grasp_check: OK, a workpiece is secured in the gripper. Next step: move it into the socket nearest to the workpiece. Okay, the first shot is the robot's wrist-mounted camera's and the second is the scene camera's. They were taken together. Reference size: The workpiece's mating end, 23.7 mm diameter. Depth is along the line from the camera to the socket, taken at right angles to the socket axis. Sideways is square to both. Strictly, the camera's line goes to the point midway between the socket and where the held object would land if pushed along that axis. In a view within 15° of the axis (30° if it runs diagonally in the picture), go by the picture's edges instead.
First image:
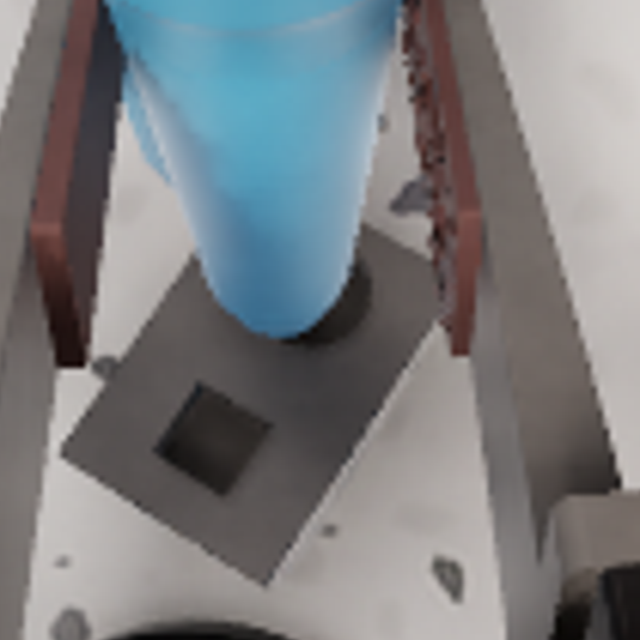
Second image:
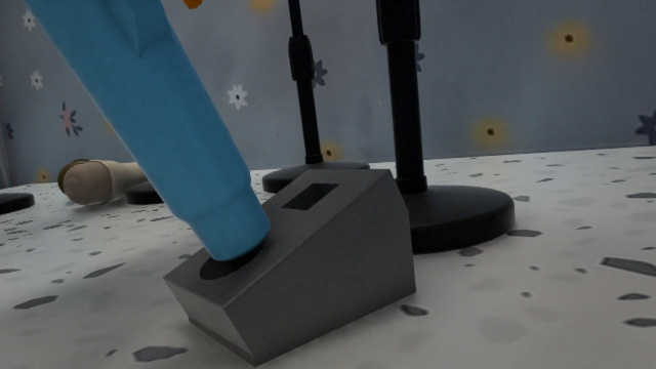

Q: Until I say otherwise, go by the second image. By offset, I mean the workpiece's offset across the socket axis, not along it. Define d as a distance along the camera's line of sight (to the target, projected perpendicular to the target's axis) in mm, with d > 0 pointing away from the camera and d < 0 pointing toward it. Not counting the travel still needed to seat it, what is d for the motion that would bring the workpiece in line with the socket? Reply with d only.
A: 4
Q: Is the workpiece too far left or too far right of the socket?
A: right
